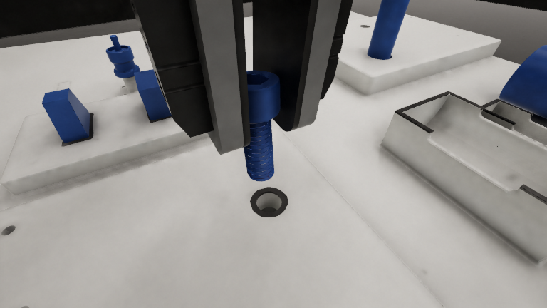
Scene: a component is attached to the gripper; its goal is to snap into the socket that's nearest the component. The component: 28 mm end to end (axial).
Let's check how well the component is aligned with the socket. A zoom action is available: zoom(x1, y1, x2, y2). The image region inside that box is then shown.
zoom(140, 60, 340, 260)
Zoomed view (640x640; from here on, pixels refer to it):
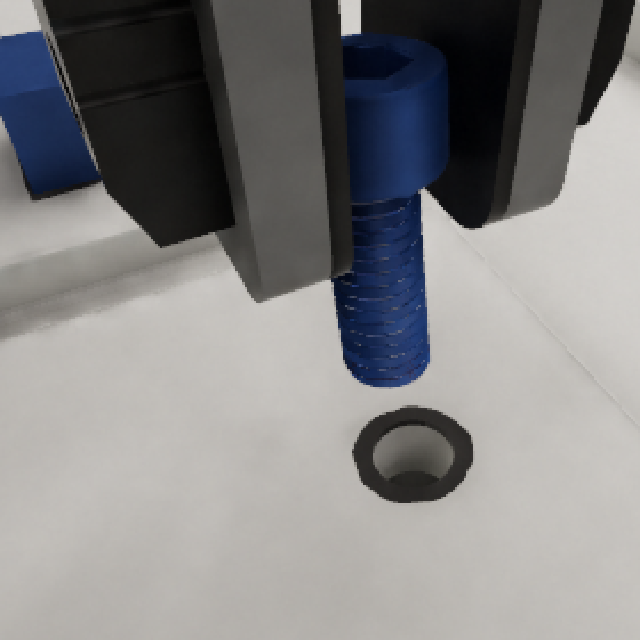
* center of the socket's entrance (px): [413, 452]
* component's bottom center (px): [386, 358]
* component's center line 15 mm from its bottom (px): [375, 222]
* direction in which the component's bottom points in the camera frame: [0.03, 0.79, 0.61]
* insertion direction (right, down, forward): [-0.01, 0.73, 0.68]
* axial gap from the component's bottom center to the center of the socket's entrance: 15 mm
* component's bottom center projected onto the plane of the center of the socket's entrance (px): [391, 454]
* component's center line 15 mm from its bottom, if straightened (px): [381, 232]
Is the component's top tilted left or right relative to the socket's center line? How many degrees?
2° left
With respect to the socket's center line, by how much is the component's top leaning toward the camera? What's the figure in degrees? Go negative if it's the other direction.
-6
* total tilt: 6°
